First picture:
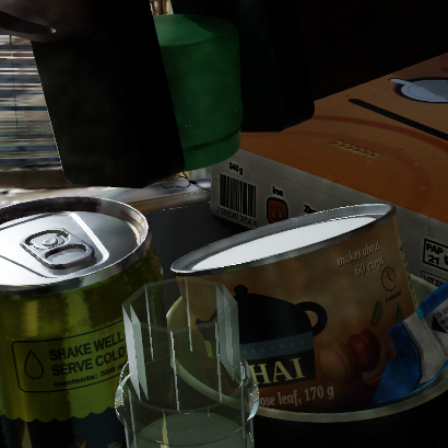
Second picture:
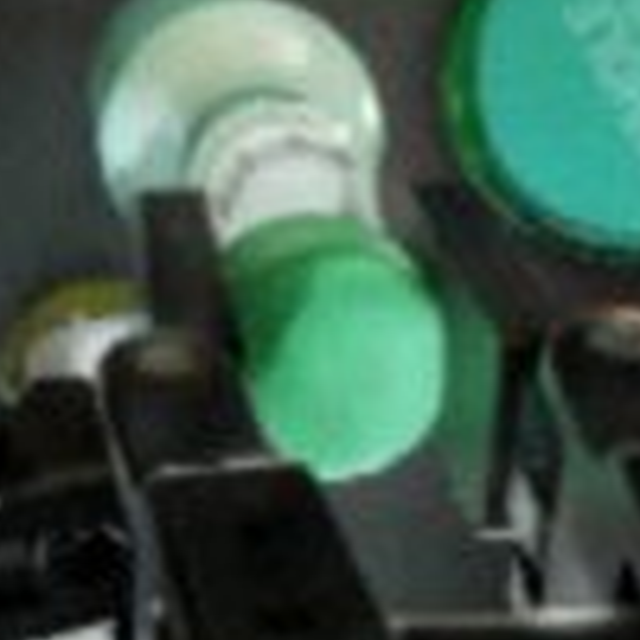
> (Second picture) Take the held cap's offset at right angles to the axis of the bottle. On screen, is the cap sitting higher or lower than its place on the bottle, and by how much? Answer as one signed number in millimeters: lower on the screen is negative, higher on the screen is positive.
-5 mm
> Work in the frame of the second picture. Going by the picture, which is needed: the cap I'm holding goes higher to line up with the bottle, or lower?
higher
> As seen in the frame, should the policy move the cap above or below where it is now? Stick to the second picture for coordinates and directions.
Above
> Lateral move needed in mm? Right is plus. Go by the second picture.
4 mm
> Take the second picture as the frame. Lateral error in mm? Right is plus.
-4 mm
